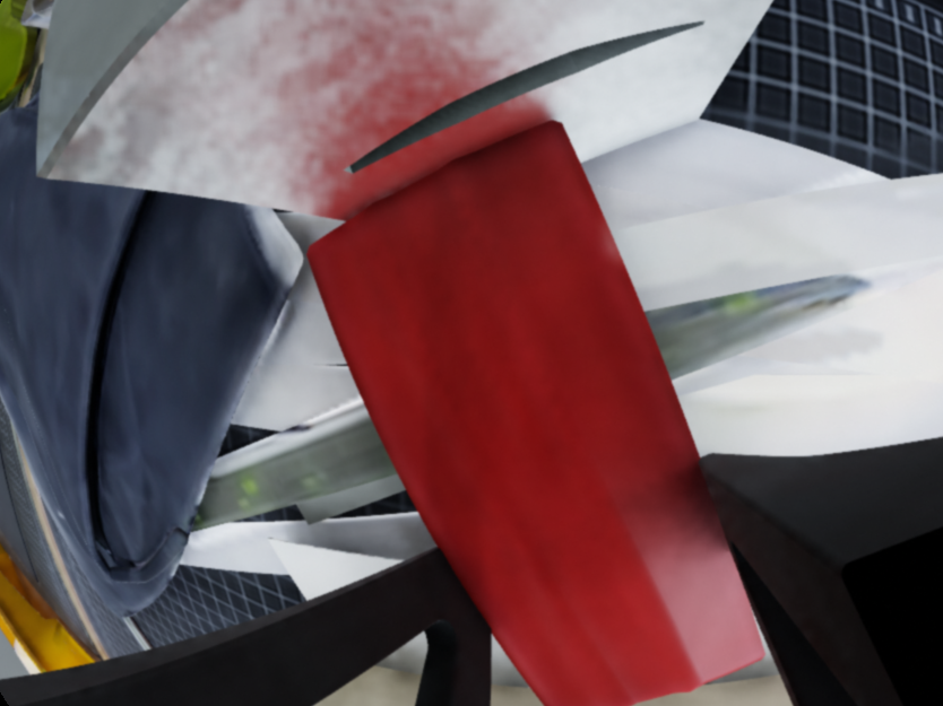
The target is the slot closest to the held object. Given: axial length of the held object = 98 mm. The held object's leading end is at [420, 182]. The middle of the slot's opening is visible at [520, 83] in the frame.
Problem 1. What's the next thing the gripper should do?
Shift the held object 16.0 mm right and 17.7 mm to the near side. Then guide it straight in.
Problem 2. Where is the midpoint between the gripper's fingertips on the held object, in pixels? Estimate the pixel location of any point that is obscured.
[585, 537]
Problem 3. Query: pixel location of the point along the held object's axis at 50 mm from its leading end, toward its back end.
[555, 496]
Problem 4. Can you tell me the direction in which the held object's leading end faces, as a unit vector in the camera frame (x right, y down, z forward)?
[-0.39, -0.92, -0.10]
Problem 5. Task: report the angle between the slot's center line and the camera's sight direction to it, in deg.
64.1°
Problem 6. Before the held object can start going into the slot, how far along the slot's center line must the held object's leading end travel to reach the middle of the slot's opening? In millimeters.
0.3 mm
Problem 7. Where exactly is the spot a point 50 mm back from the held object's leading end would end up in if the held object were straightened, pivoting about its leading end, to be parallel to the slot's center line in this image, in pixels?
[553, 494]
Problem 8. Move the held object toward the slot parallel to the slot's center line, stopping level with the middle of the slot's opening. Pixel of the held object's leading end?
[420, 180]
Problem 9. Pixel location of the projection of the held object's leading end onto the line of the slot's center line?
[521, 86]
